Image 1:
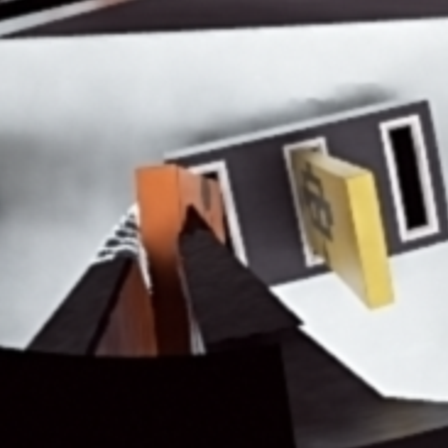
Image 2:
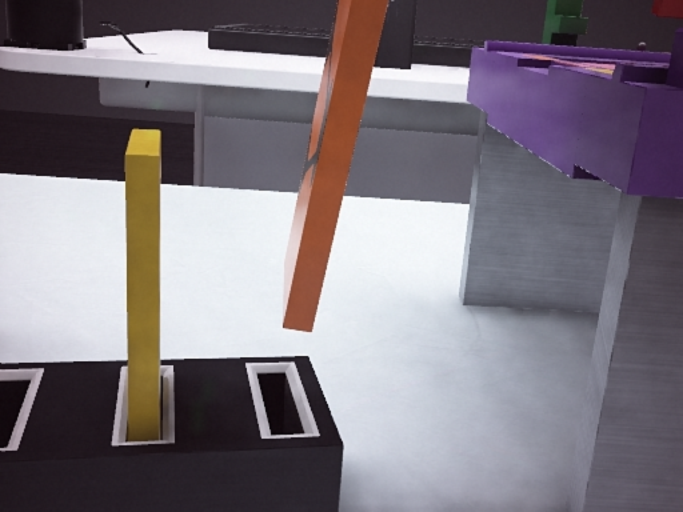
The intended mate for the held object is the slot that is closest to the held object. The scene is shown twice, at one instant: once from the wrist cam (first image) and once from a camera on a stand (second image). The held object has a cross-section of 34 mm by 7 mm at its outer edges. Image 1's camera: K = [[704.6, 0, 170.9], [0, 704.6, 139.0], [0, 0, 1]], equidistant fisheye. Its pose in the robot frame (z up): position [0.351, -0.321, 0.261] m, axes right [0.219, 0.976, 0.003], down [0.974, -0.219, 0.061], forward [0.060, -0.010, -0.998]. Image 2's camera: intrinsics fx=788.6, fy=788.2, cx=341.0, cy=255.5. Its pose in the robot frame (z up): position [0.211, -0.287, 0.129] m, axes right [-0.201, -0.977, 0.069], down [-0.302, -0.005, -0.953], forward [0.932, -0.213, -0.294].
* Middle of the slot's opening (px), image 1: [216, 226]
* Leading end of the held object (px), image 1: [212, 241]
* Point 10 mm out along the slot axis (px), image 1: [218, 231]
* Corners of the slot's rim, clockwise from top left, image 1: [188, 173], [220, 166], [243, 276], [213, 283]
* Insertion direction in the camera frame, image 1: [0.00, -0.06, 1.00]
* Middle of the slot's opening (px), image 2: [279, 396]
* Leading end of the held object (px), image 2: [296, 295]
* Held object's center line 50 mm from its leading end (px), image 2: [338, 102]
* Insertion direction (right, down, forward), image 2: [-0.07, 0.95, 0.29]
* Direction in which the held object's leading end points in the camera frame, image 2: [-0.21, 0.88, 0.43]
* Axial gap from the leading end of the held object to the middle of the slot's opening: 29 mm
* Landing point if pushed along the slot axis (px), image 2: [291, 399]
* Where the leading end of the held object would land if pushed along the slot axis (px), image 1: [207, 223]
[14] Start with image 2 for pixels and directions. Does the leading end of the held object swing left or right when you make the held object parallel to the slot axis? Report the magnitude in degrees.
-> Right, 8°
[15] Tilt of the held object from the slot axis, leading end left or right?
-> Left
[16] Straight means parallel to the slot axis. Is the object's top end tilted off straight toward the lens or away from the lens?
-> Toward the lens, 9 degrees.
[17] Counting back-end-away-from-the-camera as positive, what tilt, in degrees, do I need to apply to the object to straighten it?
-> 9 degrees
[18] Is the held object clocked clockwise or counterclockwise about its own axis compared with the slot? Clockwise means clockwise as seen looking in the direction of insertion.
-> Clockwise
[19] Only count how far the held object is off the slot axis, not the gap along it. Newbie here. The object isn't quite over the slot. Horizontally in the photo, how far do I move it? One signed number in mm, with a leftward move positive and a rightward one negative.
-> +3 mm
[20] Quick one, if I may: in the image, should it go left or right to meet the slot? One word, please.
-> left
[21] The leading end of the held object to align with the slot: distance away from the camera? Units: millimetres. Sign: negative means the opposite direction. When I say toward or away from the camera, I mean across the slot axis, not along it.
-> +1
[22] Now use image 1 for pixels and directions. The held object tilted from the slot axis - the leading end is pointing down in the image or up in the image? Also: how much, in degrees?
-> Down, 9°
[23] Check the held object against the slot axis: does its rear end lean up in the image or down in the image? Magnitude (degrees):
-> Up, 9°
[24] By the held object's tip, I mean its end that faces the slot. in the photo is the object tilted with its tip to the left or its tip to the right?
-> right
